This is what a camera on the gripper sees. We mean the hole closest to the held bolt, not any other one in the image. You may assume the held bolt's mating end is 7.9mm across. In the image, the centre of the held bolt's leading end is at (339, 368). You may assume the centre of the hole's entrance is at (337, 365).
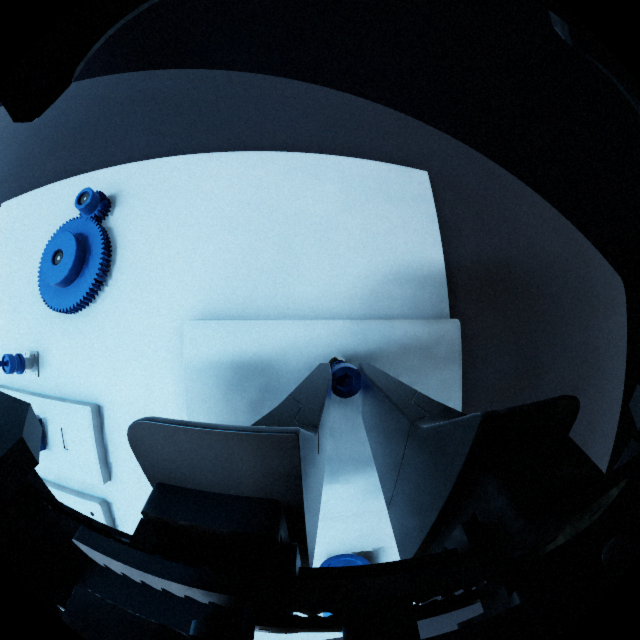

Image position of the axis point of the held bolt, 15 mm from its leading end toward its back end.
(342, 375)

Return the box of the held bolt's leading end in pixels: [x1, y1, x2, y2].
[331, 359, 348, 376]

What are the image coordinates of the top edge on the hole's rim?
(337, 356)

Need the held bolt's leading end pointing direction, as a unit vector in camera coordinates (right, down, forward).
[-0.01, -0.02, 1.00]

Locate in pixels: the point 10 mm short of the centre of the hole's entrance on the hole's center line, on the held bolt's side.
(342, 367)

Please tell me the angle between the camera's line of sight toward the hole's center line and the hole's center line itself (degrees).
13

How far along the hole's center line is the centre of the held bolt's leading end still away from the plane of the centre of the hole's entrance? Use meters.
Unclear when looking along the axis: roughly 0.000 to 0.010 m. A look from the side would help.

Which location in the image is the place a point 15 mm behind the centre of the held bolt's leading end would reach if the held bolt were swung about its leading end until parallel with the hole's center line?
(348, 370)

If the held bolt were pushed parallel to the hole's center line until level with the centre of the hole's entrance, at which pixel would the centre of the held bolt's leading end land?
(337, 367)

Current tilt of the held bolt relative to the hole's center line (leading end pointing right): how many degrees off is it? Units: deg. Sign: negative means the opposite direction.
9

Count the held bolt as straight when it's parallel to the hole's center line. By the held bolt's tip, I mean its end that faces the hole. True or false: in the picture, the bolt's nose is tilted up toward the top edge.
True

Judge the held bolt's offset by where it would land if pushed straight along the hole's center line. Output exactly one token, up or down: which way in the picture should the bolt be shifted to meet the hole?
up

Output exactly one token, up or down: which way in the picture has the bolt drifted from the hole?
down
